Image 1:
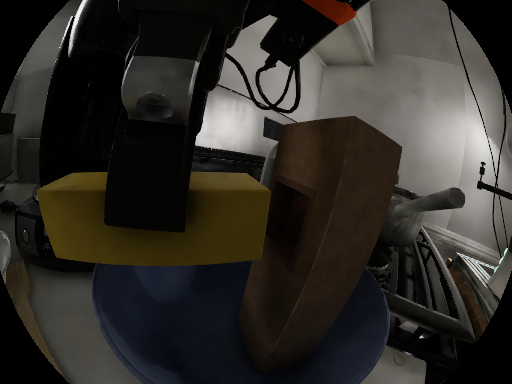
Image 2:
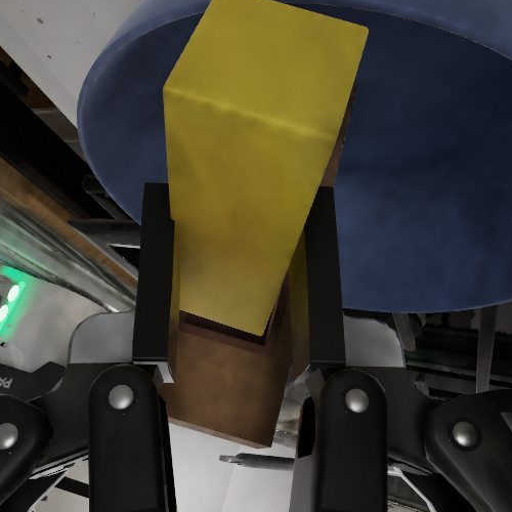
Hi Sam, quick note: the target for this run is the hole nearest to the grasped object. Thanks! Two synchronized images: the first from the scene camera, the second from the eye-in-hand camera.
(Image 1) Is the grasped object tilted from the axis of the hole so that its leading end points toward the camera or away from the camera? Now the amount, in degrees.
toward, 1 degree
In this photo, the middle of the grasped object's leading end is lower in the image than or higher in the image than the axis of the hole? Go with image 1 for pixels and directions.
higher
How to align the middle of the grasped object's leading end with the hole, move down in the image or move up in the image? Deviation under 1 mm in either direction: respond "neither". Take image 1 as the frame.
down
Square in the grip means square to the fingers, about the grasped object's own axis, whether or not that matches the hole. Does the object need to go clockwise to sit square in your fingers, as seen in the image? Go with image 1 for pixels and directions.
No
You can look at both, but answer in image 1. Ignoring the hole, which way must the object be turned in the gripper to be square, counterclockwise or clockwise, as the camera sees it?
It must be turned counterclockwise in the gripper.
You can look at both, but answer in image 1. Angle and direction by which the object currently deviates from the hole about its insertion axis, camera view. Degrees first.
3° clockwise
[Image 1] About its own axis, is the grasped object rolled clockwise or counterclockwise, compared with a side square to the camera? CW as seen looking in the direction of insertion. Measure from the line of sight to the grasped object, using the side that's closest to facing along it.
clockwise
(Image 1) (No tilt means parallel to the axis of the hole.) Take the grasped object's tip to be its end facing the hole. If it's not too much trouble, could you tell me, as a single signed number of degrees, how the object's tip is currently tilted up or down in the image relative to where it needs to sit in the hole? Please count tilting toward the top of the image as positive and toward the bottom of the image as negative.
+7°
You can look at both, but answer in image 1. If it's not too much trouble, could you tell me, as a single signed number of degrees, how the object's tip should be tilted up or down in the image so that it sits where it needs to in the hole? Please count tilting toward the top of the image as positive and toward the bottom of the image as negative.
-7°
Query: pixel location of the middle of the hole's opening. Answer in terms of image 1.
(283, 219)
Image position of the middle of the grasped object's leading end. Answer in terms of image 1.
(253, 212)
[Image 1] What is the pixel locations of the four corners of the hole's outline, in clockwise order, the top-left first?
(277, 181), (310, 197), (290, 264), (265, 233)
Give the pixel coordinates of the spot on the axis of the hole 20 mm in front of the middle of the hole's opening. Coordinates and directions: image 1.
(238, 215)
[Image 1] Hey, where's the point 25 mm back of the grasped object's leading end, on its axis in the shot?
(188, 214)
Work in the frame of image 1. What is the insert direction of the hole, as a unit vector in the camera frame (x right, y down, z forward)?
[0.93, 0.12, 0.35]
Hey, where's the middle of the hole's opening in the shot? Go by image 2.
(235, 294)
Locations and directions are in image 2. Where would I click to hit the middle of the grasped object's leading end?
(232, 284)
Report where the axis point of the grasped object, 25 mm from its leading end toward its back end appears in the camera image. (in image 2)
(240, 241)
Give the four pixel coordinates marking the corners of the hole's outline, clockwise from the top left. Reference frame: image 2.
(207, 244), (286, 267), (266, 346), (181, 321)
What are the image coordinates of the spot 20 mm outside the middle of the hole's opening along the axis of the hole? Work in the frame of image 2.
(241, 272)
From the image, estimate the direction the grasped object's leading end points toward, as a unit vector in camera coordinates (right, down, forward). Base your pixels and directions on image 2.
[-0.09, 0.45, 0.89]
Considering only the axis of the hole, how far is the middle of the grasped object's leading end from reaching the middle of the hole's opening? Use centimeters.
1.48 cm
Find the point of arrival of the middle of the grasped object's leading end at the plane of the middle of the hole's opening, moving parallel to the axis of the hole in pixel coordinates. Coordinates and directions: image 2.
(229, 299)
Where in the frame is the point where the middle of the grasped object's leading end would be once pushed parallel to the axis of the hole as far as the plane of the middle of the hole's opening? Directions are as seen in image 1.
(286, 215)
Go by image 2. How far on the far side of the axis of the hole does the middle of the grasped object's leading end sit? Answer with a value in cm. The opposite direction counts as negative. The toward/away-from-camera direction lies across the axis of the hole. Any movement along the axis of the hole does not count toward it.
-0.23
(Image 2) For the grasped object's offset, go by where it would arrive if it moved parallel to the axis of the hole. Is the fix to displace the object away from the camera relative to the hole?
Yes
